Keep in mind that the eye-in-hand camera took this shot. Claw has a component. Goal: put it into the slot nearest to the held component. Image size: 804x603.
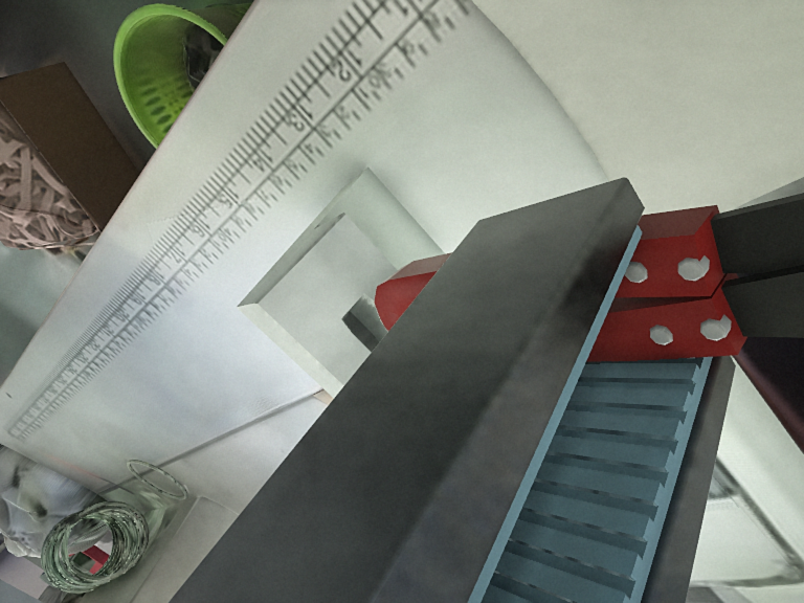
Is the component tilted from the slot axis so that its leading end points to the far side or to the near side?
Near side

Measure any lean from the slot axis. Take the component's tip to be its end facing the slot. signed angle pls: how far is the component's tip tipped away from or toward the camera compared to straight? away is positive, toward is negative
-11°

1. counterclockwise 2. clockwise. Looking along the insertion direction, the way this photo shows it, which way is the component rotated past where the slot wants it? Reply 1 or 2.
2

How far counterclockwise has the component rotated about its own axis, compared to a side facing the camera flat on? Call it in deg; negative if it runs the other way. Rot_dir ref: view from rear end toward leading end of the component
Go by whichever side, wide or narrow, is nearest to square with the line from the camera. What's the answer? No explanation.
28

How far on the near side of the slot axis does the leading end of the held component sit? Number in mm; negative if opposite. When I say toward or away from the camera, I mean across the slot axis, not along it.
2.0

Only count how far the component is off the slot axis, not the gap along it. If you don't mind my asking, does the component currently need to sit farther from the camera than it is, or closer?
farther

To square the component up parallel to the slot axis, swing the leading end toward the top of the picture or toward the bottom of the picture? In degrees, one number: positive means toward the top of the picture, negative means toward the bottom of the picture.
2

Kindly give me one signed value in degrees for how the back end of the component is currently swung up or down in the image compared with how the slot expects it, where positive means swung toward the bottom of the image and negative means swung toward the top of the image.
-2°
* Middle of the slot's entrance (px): [381, 334]
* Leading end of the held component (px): [394, 313]
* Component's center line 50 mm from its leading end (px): [600, 293]
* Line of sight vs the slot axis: 24 degrees
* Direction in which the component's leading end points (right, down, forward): [-0.60, 0.07, 0.80]
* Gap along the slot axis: 11.8 mm
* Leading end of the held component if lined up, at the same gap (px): [402, 335]
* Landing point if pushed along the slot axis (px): [373, 314]
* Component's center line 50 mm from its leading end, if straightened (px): [551, 303]
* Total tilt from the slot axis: 12 degrees
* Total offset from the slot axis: 5.2 mm
